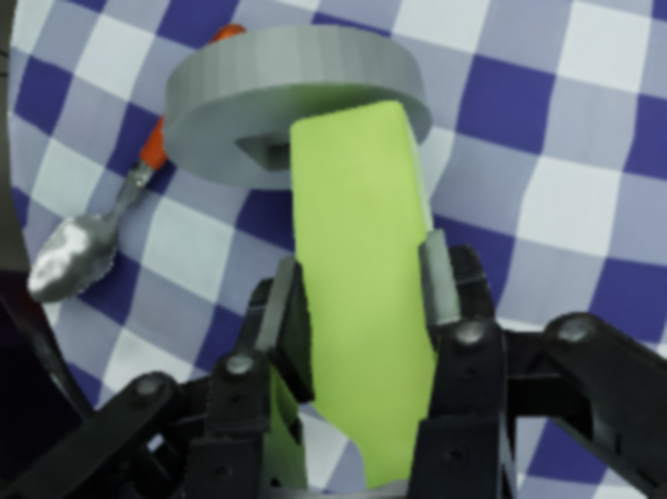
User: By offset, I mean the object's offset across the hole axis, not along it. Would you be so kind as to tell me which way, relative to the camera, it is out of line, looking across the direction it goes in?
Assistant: Toward the camera

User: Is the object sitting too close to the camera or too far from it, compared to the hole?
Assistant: Too close

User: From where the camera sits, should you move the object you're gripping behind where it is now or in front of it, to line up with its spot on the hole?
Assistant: Behind

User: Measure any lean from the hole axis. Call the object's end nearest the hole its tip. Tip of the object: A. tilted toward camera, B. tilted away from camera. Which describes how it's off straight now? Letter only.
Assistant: B

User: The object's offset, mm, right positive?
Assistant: 19 mm

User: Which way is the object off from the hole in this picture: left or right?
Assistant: right

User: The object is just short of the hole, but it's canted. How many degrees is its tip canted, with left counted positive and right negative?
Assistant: -2°

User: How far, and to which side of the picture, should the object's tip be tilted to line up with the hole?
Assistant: 2° to the left
